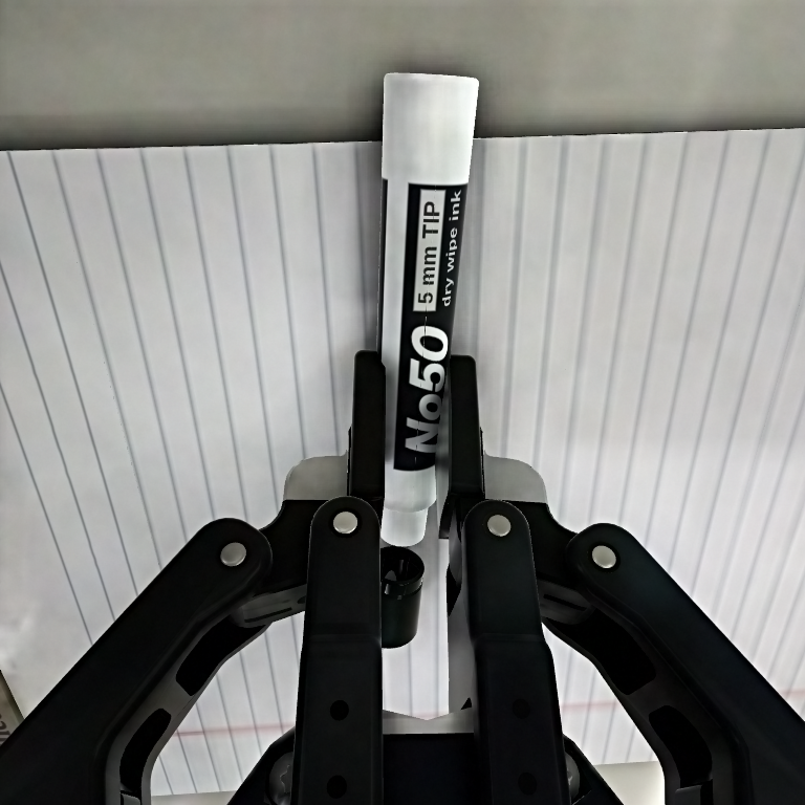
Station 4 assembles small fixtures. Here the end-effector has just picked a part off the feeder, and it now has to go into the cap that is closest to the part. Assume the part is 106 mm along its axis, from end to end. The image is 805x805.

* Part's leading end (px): [401, 531]
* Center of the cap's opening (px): [396, 564]
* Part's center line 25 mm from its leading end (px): [407, 450]
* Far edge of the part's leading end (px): [404, 517]
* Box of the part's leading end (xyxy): [378, 517, 424, 546]
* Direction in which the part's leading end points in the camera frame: [-0.05, 0.89, 0.45]
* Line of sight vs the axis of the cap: 49 deg
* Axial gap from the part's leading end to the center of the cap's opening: 10.9 mm
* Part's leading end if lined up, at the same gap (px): [401, 532]
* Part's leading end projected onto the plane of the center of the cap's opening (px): [396, 563]

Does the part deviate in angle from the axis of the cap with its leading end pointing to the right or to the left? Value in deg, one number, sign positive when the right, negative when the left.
4

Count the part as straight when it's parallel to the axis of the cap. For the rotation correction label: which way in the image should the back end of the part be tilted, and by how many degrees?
Right, 4°
